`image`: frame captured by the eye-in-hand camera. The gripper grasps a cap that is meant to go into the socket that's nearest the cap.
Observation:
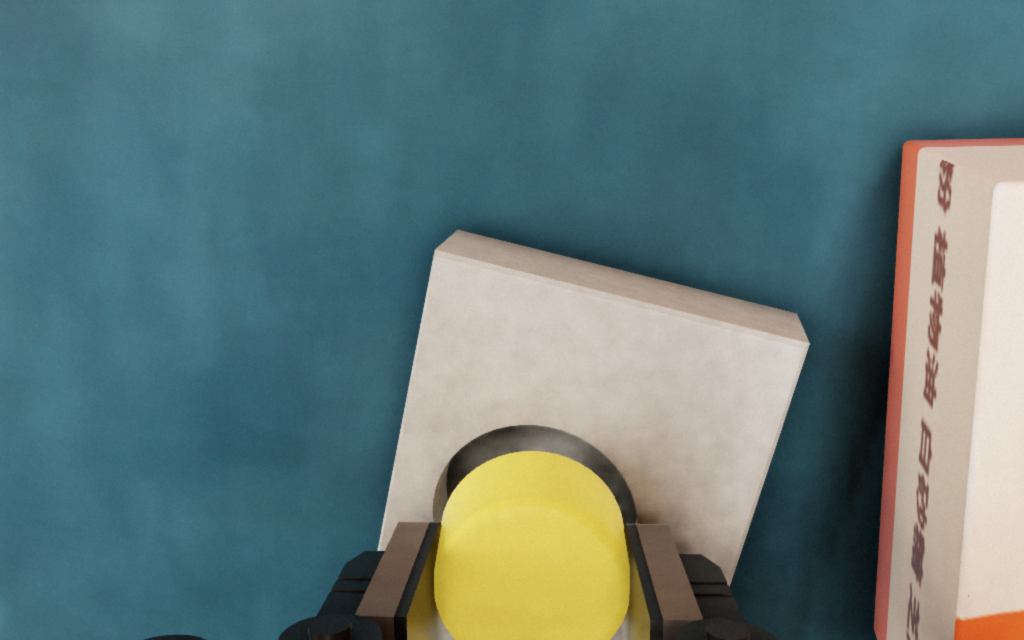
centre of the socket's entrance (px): (533,520)
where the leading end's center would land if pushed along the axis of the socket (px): (535,524)
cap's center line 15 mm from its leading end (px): (531,583)
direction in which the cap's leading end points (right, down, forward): [0.02, -0.29, 0.96]
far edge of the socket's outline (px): (508,606)
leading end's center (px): (532,534)

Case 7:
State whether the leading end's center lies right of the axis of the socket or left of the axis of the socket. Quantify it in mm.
right, 0.5 mm

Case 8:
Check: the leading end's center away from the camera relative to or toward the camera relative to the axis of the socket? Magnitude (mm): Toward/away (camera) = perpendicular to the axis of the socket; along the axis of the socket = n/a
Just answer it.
away, 0.5 mm

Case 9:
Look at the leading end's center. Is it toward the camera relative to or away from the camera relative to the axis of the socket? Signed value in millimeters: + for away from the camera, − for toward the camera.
+0.5

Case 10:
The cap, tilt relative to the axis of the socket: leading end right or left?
left

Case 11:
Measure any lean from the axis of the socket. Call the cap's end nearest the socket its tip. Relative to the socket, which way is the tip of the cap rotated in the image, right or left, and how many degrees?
Left, 8 degrees
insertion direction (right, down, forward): [0.16, -0.28, 0.95]
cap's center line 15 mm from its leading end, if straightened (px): (518,582)
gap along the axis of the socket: 3.4 mm
